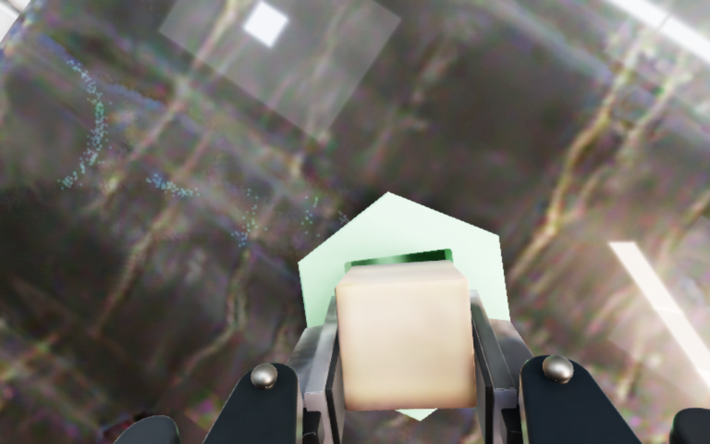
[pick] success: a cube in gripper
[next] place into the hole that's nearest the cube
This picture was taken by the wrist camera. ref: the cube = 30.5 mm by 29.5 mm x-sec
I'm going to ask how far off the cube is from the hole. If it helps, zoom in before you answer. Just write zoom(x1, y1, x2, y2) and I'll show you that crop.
zoom(270, 170, 520, 420)
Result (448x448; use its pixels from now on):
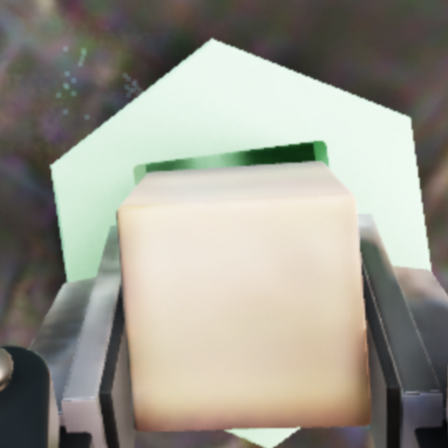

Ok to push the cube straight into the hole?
Not yet. Twist the cube 4 deg counterclockwise, as seen from its tail end. Then push it straight in.

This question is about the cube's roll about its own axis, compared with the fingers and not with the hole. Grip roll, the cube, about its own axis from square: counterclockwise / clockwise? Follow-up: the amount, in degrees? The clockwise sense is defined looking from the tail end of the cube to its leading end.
0 deg

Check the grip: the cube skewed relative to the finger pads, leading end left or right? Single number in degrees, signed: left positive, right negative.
0

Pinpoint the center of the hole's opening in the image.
(241, 245)

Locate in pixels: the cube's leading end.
(240, 251)

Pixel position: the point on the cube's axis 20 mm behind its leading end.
(241, 285)

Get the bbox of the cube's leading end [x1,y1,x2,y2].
[145, 160, 337, 340]

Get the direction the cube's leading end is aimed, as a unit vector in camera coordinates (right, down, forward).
[0.11, -0.03, 0.99]

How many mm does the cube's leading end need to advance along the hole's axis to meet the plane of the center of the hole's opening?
Can't tell exactly when looking along the axis: probably 0 to 8 mm. A side view would settle it.

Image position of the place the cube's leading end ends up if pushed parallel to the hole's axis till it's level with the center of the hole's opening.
(239, 247)

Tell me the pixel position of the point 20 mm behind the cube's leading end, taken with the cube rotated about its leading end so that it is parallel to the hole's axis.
(244, 284)
